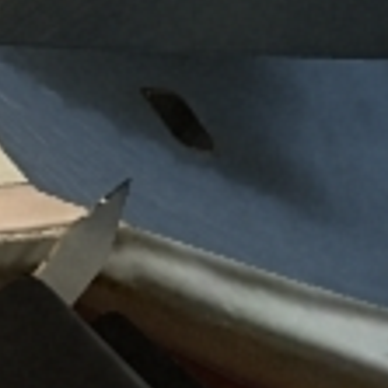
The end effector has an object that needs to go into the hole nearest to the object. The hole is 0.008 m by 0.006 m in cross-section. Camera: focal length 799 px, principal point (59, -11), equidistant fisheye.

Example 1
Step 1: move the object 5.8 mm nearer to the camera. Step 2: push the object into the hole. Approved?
Not yet. Swing the object's back end 6 degrees to the left, pivoting on its leading end. Roll it 2 degrees anticlockwise, as seen from its back end. Then make that move, and guide it straight in.

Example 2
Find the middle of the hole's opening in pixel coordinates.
(180, 122)

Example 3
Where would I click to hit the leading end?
(130, 179)

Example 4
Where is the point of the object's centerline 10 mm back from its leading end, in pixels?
(76, 254)

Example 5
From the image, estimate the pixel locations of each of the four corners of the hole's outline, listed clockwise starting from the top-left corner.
(142, 91), (178, 95), (218, 152), (181, 145)

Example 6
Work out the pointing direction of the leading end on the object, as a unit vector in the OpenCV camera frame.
[0.57, -0.68, 0.45]

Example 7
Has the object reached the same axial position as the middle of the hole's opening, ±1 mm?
no

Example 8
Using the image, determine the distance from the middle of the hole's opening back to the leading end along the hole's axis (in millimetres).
6.4 mm

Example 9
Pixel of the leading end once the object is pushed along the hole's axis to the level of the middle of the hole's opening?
(166, 137)

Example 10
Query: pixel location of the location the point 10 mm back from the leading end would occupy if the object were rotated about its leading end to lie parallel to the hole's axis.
(67, 248)
